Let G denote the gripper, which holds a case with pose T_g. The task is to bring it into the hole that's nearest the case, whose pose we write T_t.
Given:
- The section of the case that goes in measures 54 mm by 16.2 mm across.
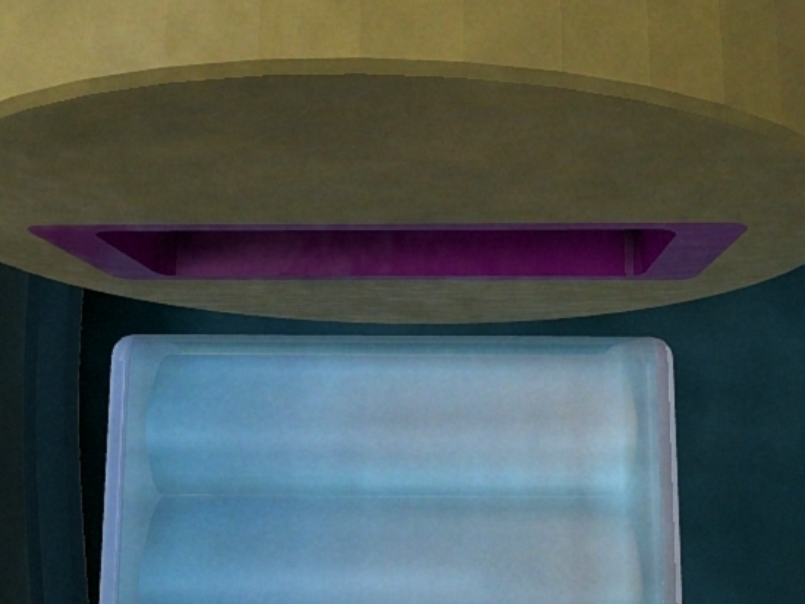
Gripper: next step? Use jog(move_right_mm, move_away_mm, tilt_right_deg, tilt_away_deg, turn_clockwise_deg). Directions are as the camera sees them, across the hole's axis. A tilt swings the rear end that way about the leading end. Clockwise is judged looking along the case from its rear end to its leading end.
jog(-0.9, 4.3, -1, -3, -5)
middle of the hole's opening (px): (387, 255)
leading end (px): (393, 339)
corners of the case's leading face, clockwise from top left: (109, 330), (675, 333), (633, 346), (152, 343)
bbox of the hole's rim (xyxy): [87, 229, 681, 276]
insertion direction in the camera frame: [0.02, -0.98, 0.21]
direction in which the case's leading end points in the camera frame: [0.00, -0.99, 0.15]
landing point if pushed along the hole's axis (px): (395, 246)
